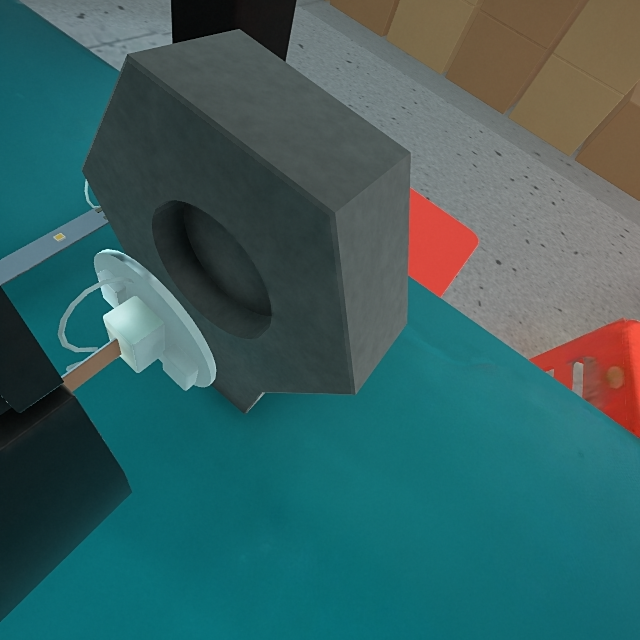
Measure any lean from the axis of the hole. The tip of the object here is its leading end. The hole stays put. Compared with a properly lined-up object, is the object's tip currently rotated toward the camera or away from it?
The tip is rotated 3° toward the camera.

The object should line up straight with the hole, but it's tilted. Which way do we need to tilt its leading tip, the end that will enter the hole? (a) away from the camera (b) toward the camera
a

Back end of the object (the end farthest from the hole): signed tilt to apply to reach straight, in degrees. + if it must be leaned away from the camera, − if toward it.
-3°

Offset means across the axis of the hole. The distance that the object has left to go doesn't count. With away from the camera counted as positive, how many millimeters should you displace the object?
-4 mm

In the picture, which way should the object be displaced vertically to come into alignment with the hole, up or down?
Up

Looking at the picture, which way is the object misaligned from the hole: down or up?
Down
